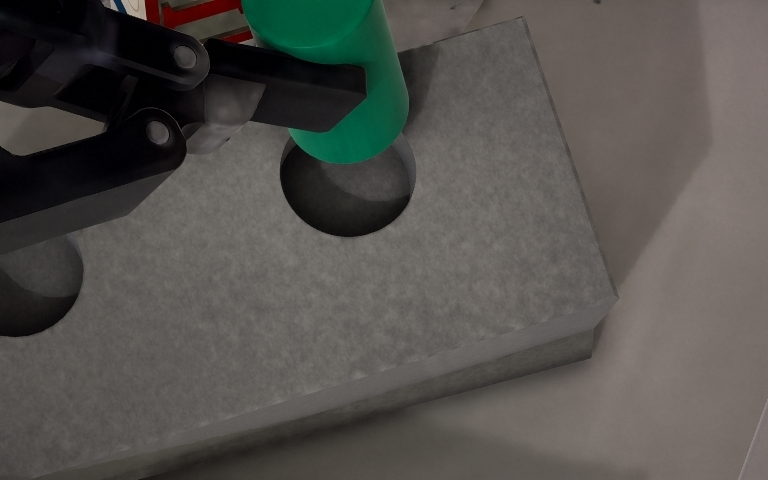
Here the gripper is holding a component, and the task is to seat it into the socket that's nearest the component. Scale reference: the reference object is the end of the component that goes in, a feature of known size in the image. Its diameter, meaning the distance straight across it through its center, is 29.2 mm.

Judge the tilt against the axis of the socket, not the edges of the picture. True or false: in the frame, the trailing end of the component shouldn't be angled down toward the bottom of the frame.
False

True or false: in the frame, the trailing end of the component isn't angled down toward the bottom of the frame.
True

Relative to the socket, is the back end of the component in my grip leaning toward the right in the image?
No

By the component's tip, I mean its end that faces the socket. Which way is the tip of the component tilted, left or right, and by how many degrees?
Right, 12 degrees

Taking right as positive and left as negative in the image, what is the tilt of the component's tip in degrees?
12°

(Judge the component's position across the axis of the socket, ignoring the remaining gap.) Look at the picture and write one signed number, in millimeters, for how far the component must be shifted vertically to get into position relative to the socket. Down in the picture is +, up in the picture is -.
+13 mm

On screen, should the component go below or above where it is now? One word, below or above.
below

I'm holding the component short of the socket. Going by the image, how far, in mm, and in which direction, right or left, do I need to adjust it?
1 mm, right

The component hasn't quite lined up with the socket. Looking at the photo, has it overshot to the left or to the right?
It has overshot to the left.

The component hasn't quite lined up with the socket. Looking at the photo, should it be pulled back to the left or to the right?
It should be pulled back to the right.
